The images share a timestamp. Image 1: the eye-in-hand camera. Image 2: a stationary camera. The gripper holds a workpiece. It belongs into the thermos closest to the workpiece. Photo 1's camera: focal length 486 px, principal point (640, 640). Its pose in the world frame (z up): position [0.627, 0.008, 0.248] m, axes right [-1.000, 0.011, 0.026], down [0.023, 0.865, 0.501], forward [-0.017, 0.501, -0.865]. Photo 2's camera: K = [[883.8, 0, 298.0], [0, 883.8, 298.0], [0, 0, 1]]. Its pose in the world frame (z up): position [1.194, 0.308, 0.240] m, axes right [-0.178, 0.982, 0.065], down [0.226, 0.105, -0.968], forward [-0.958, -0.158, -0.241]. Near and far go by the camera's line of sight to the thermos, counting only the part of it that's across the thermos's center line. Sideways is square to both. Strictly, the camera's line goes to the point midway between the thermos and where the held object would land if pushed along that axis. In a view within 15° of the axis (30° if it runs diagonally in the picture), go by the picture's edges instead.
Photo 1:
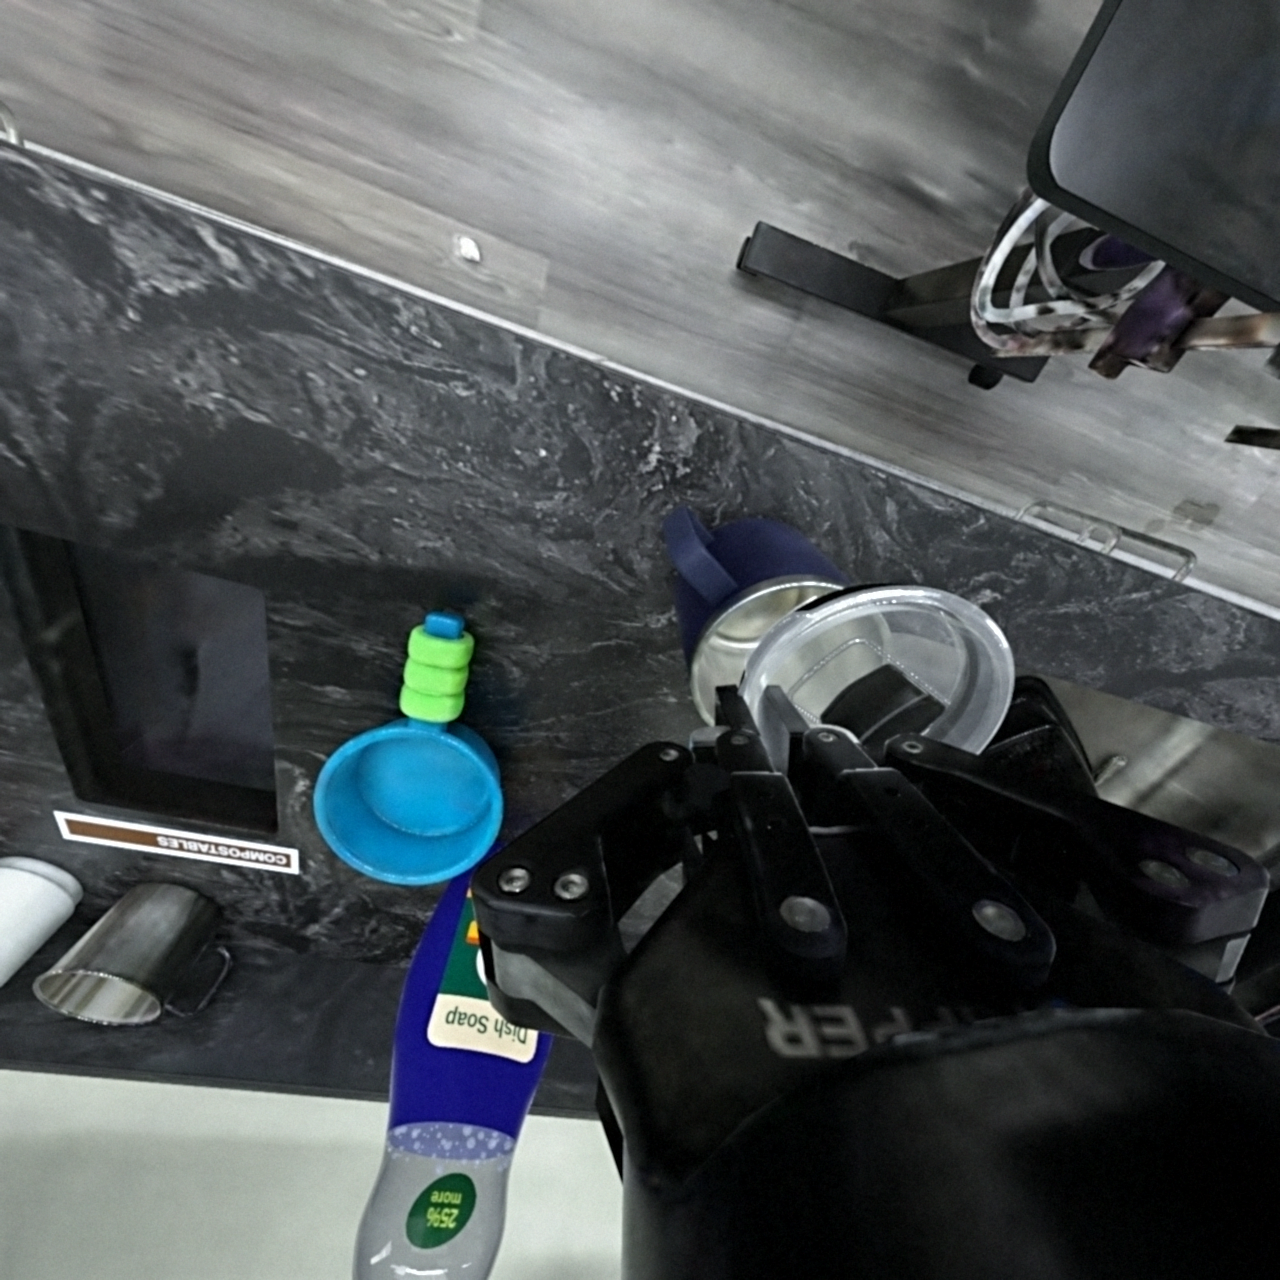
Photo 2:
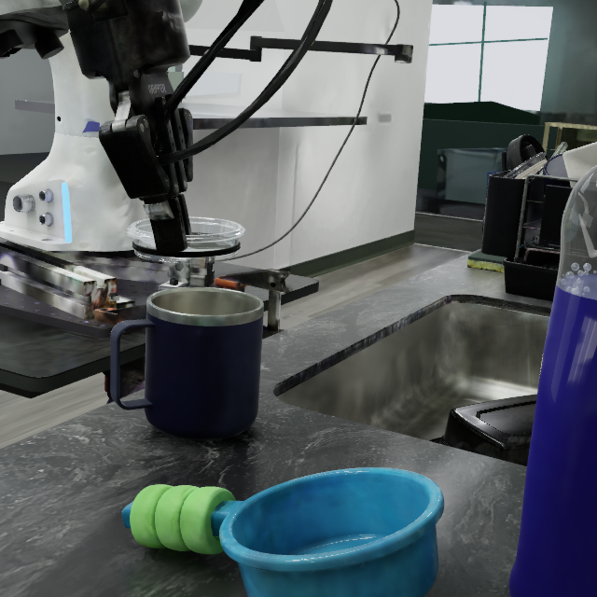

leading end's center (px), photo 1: (847, 681)
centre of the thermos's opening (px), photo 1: (791, 675)
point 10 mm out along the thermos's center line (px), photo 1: (798, 688)
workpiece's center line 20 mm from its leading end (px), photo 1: (870, 715)
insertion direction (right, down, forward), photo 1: [-0.03, -0.50, 0.87]
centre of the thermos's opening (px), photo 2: (205, 300)
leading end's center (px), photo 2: (186, 254)
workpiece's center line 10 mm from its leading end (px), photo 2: (186, 241)
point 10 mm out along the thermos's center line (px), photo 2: (206, 287)
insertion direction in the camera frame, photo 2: [-0.06, 0.97, 0.24]
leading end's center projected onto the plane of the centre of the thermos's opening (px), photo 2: (185, 295)
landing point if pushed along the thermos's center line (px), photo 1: (816, 637)

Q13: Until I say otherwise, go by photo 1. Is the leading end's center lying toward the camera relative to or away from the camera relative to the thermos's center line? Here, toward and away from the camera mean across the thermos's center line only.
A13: toward

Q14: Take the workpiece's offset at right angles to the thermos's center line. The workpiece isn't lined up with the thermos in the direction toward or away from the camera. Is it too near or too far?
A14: Too near

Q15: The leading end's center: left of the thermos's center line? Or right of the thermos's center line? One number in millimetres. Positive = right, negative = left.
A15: 17.3

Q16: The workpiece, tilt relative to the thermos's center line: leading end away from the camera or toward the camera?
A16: away

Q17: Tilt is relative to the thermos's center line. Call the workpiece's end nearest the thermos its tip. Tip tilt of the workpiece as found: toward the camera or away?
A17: As found, the tip is tilted 2° away from the camera.

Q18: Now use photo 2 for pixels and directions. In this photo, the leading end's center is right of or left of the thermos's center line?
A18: left

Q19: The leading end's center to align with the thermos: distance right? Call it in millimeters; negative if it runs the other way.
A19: 16.1
